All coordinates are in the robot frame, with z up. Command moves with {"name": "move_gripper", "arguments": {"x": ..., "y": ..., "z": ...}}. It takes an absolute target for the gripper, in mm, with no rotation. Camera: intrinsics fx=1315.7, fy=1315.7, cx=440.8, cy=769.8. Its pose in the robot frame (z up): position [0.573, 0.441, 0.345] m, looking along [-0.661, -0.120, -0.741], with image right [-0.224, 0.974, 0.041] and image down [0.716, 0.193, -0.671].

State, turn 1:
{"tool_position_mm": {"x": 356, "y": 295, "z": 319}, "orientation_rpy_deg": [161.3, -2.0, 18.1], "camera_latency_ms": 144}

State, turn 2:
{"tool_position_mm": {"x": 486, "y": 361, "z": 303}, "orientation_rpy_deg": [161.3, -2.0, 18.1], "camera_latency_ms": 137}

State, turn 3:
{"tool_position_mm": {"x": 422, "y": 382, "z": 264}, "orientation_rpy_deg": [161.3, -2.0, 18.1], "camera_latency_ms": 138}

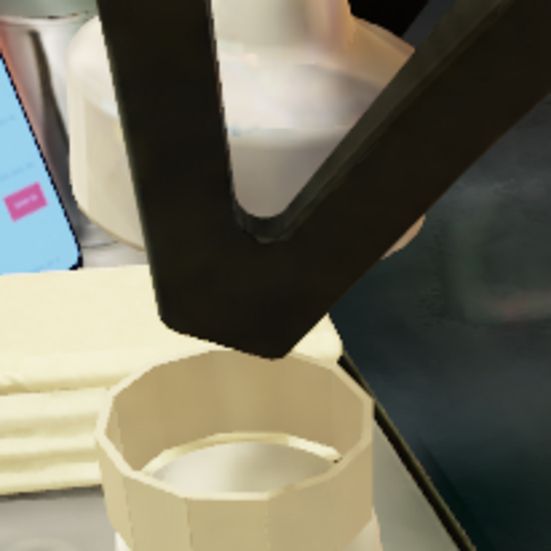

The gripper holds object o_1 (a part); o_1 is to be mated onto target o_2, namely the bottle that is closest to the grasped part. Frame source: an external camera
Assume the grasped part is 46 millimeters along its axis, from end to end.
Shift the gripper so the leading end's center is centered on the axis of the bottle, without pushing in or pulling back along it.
{"name": "move_gripper", "arguments": {"x": 423, "y": 378, "z": 264}}
